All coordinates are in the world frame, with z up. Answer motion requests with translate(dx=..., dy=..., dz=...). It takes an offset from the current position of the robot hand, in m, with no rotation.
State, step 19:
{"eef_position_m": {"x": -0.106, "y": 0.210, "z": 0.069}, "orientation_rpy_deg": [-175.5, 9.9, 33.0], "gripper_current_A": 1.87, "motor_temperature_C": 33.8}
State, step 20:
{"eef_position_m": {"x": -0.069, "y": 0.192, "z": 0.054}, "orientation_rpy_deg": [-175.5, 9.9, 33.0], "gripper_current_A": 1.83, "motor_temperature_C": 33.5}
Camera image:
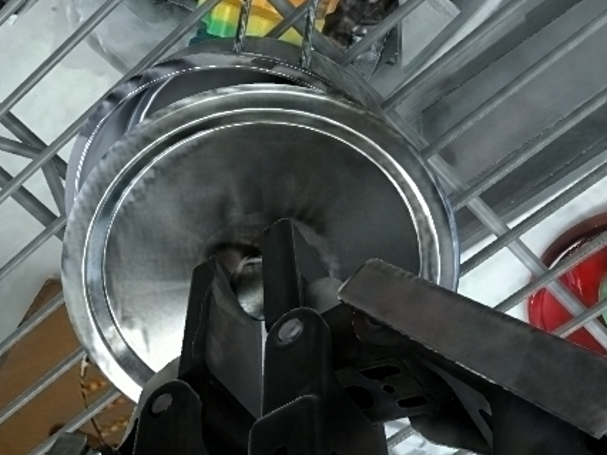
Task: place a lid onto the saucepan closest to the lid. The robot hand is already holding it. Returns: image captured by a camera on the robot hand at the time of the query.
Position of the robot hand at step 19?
{"x": -0.106, "y": 0.210, "z": 0.069}

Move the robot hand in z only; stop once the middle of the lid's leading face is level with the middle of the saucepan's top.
translate(dx=0.000, dy=0.000, dz=-0.019)

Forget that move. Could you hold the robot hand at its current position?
translate(dx=0.000, dy=0.000, dz=0.000)
